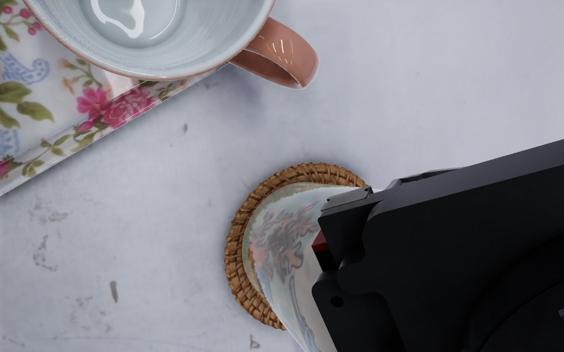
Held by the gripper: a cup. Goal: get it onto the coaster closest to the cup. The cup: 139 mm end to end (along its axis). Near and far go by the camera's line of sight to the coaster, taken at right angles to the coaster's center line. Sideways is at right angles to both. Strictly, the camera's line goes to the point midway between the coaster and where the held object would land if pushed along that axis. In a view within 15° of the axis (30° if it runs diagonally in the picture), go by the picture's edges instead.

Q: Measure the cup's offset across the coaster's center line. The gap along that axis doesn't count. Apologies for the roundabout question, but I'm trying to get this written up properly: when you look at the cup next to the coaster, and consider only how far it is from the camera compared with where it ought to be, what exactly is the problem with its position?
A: It's too close to the camera
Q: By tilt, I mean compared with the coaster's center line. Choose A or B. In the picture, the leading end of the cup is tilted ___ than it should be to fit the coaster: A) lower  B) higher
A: A
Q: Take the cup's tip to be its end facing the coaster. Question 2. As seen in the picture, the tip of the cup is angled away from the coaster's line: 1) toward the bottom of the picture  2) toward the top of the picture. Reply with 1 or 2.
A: 1
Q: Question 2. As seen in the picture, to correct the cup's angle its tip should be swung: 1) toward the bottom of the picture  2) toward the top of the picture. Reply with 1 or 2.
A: 2
